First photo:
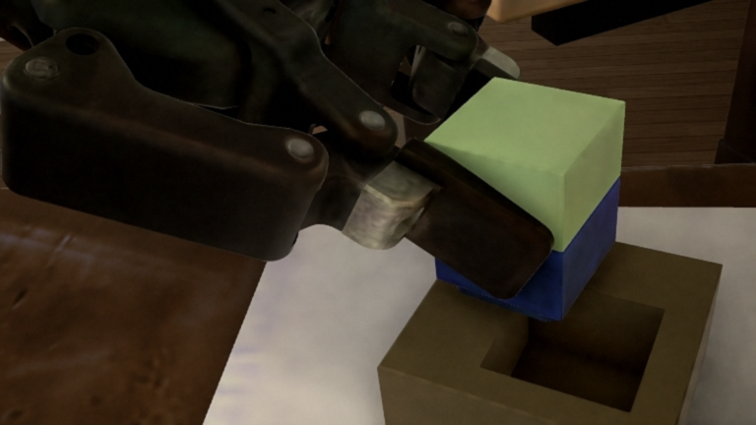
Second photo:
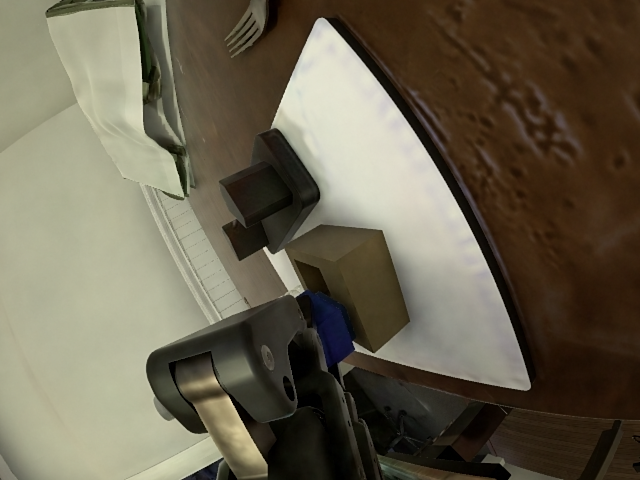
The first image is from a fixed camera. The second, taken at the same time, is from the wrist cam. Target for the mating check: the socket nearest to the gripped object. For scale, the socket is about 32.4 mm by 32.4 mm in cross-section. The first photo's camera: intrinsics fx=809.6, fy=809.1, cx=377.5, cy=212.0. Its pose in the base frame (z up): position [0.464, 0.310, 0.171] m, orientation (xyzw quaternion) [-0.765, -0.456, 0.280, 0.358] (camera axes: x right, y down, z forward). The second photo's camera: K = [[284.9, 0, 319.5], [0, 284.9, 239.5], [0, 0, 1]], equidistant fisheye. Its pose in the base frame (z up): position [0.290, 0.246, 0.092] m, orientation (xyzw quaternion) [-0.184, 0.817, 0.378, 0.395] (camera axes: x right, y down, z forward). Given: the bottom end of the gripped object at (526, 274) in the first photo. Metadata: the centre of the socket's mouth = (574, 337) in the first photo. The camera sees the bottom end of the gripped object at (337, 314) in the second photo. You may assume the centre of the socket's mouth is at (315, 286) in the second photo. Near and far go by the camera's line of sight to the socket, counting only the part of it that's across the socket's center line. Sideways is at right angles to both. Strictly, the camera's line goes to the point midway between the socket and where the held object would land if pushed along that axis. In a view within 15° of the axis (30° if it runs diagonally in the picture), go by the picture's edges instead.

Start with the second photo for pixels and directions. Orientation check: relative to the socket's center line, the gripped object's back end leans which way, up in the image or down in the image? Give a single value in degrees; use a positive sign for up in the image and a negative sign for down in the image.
-1
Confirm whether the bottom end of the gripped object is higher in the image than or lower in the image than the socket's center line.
lower
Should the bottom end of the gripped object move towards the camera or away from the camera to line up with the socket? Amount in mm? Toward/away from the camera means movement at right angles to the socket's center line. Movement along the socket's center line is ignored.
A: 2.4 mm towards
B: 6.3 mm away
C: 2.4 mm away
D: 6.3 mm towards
B
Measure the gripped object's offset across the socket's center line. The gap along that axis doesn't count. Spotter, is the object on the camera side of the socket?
Yes
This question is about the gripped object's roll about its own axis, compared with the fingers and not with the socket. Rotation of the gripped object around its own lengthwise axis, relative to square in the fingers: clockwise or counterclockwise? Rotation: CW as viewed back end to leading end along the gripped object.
clockwise
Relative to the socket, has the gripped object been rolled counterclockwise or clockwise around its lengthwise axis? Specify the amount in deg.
7 degrees clockwise
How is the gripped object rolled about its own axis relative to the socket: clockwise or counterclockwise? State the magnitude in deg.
7 degrees clockwise
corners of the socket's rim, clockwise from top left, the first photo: (529, 275), (665, 309), (630, 413), (479, 367)
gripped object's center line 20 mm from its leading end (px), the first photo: (526, 208)
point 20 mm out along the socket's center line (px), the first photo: (578, 269)
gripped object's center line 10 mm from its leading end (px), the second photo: (323, 324)
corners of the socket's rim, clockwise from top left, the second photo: (293, 259), (319, 268), (340, 315), (313, 300)
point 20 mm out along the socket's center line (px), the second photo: (288, 304)
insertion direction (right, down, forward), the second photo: [0.78, -0.47, 0.40]
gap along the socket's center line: 1.4 mm
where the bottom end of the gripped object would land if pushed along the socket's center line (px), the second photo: (339, 313)
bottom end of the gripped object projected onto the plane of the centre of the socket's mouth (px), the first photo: (526, 279)
